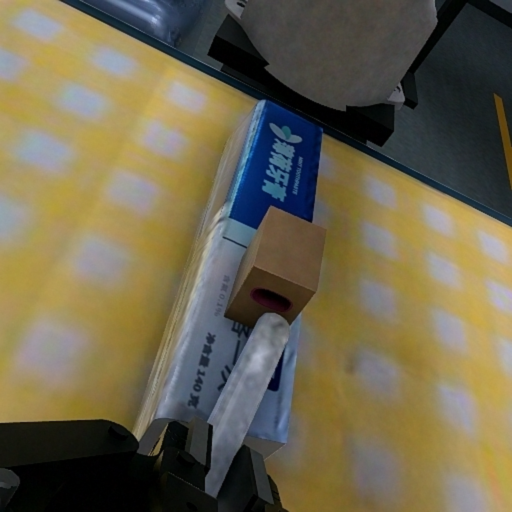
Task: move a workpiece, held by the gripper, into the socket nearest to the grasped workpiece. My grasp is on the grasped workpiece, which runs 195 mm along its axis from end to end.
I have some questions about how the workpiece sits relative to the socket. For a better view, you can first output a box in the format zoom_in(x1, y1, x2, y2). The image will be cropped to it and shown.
zoom_in(180, 290, 350, 460)
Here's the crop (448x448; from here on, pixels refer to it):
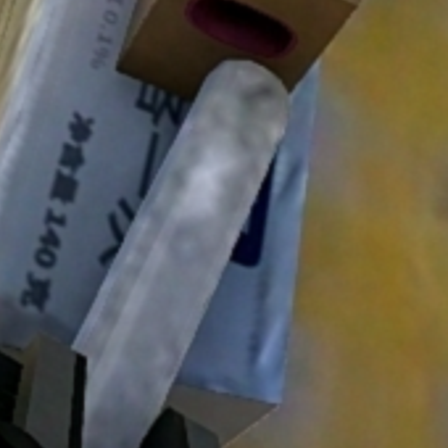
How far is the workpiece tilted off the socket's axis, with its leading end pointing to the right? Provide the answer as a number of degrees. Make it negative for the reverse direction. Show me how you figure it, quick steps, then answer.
Leading end at (262, 70)
50 mm back along its center line: (118, 350)
If it were straight, that would be at (198, 367)
The difference has a component of 82.5 px to the left
At about 7.62 px/mm, that's 82.5 / 7.62 = 10.8 mm
Its tail end leans asin(10.8 / 50) = 12° that way, so its leading end points to the right
Answer: 12
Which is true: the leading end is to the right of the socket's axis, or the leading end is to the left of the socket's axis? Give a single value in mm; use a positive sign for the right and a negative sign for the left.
4.7
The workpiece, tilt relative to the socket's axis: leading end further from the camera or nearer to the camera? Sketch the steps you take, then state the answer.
If it were straight, the workpiece would be seen about 52° from end-on
It's seen about 57° from end-on
Its tail end leans 57 - 52 = 5° further from the camera, so its leading end points nearer to the camera
Answer: nearer
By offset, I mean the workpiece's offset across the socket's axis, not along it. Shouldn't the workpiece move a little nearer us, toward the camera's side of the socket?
Yes
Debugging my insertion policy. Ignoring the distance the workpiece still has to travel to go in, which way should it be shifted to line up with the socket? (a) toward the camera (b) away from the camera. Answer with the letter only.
a
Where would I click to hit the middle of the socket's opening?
(240, 26)
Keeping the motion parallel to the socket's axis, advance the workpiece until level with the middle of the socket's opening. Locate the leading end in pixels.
(264, 60)
